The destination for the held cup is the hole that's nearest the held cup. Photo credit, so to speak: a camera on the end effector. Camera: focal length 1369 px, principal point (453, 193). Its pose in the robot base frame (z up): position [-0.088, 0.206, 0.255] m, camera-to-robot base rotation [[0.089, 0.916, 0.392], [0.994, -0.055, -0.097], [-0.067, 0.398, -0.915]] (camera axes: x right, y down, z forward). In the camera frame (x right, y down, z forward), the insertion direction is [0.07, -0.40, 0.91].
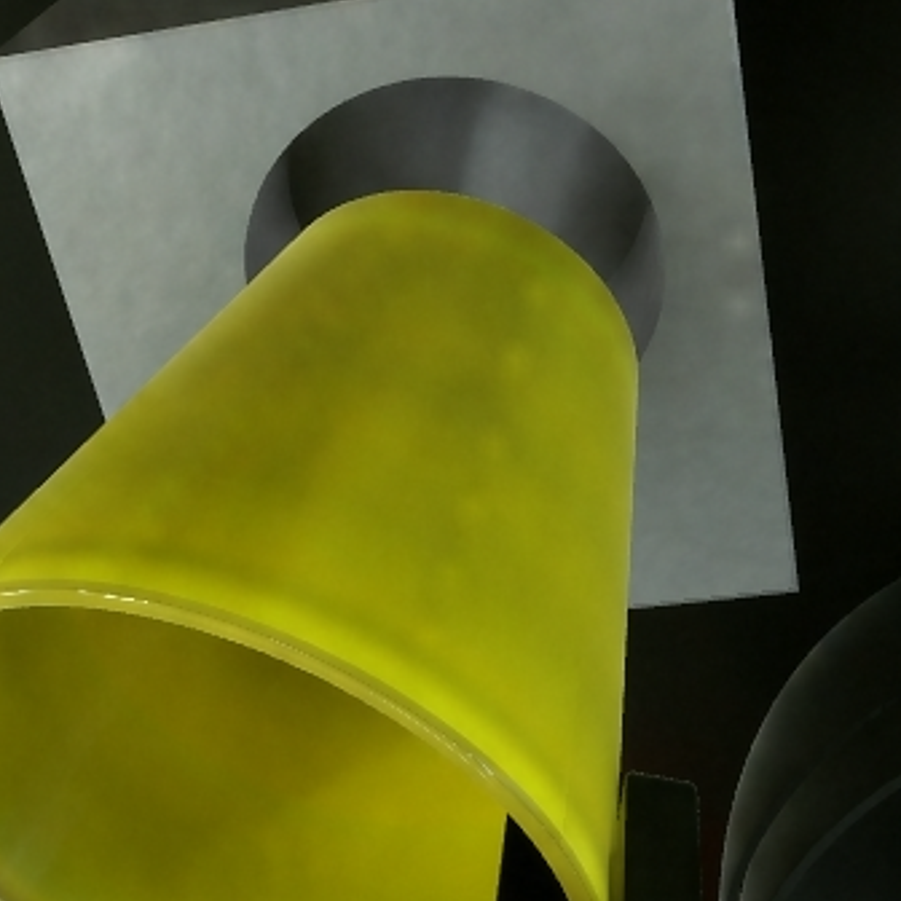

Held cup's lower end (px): (453, 342)
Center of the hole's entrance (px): (453, 276)
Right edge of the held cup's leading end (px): (635, 394)
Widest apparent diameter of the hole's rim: 421 px
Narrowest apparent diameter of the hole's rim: 373 px
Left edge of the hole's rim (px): (244, 246)
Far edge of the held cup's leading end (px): (441, 472)
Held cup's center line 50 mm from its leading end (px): (332, 608)
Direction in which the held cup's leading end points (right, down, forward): [0.28, -0.54, 0.79]
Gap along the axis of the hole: 17.2 mm
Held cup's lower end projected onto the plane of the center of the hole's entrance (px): (460, 288)
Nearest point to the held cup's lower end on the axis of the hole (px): (445, 330)
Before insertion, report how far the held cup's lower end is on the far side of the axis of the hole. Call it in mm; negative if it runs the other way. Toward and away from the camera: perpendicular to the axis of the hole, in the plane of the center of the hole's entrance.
1.9
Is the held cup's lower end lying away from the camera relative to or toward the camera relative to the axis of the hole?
Away
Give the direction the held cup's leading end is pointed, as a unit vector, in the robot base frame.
[-0.16, 0.23, -0.96]
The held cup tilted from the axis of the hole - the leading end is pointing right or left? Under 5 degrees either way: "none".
Right
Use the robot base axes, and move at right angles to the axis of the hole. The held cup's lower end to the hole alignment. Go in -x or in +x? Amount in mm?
-x, 2.1 mm
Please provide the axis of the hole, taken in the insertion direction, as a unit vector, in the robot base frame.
[0.00, 0.00, -1.00]
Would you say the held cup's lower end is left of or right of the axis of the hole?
Right
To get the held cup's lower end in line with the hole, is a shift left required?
Yes
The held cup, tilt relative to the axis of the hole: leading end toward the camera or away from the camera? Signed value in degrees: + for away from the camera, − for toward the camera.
-12
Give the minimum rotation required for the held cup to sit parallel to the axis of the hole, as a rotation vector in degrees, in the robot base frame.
[-14, -9, 0]
